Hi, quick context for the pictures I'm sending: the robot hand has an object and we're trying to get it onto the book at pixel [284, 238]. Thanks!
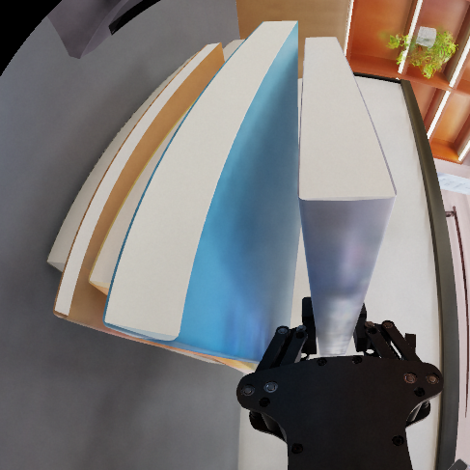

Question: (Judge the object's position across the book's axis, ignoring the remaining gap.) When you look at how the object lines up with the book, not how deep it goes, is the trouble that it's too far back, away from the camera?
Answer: Yes
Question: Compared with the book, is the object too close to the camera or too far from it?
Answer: Too far
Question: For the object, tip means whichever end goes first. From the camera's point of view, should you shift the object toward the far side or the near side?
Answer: The near side
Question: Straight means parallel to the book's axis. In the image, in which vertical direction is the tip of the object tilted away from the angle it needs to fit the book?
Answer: Down
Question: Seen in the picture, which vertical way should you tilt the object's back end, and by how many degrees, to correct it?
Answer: Down, 7°
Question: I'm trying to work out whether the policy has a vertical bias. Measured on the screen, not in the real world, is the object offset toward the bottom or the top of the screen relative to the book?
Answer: Top
